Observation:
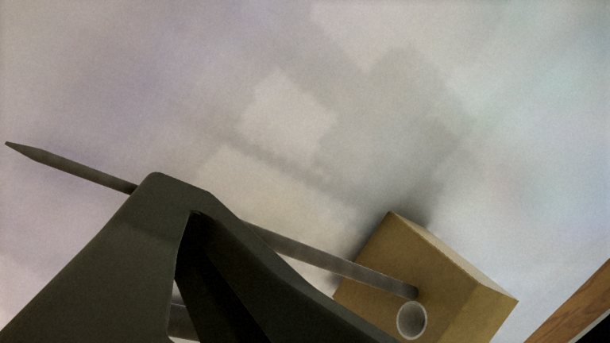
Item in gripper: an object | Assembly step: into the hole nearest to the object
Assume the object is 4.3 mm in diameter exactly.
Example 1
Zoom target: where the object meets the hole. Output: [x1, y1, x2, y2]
[330, 213, 460, 343]
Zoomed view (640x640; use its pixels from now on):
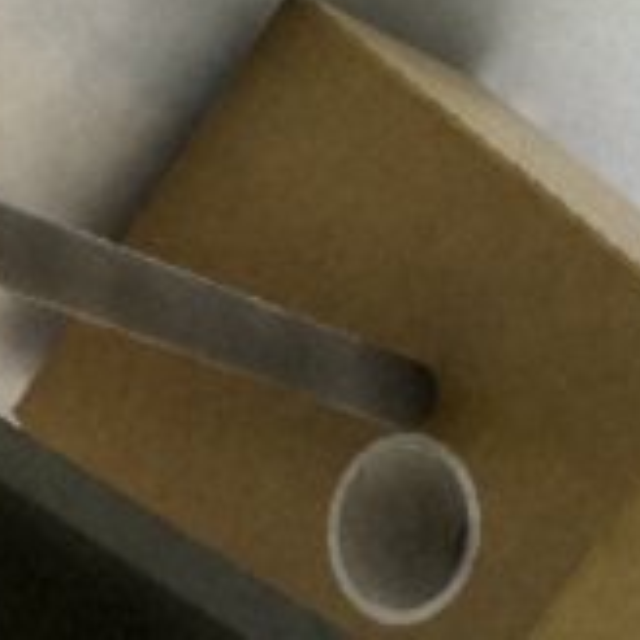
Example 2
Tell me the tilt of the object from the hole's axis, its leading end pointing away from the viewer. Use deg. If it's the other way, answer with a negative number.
1
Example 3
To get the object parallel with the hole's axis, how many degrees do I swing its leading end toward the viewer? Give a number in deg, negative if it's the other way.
1
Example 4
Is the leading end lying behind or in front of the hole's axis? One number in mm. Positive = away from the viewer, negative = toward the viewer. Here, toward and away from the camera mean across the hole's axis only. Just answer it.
2
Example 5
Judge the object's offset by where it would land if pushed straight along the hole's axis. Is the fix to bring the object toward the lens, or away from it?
Toward the lens, 2 mm.
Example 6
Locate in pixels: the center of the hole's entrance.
[401, 527]
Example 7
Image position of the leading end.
[408, 395]
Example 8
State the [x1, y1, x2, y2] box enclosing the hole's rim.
[337, 445, 468, 611]
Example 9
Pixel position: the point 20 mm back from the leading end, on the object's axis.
[196, 316]
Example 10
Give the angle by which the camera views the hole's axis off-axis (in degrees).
38
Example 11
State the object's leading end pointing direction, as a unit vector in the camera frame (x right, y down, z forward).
[0.74, 0.38, 0.55]
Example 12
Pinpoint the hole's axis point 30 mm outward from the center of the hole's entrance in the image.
[54, 416]
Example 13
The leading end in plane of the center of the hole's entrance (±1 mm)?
yes
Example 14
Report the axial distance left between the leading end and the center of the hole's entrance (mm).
0
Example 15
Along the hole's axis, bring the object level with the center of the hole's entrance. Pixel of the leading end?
[413, 396]
